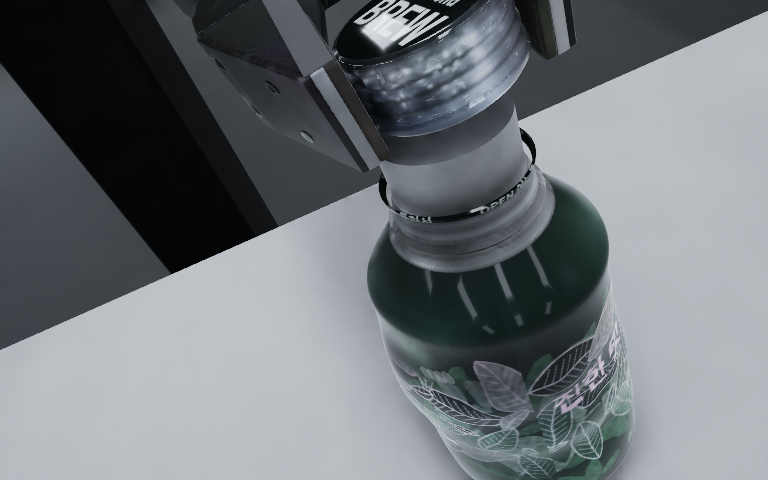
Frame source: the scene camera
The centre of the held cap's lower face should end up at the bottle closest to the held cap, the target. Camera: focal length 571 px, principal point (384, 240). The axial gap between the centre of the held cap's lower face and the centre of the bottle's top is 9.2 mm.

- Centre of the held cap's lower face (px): (445, 82)
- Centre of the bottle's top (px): (440, 120)
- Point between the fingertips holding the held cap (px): (450, 61)
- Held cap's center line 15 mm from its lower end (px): (417, 20)
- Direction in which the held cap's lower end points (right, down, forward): [0.44, 0.66, 0.61]
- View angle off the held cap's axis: 63°
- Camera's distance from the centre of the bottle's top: 13.4 cm
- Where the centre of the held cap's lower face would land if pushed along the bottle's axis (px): (455, 118)
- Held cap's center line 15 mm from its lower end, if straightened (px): (426, 15)

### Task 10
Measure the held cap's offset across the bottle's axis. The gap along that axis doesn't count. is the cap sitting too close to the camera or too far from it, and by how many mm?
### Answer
too close to the camera, 1 mm

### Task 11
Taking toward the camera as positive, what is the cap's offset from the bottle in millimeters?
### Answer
1 mm

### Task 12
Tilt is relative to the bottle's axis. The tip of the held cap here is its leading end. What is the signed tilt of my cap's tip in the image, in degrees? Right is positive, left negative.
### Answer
8°

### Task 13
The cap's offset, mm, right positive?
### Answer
3 mm

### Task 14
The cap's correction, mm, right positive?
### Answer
-3 mm

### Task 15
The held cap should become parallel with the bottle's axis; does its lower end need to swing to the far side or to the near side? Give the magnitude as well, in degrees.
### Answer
Near side, 1°

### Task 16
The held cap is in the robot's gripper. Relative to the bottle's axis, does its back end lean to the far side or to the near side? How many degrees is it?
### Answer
Near side, 1°
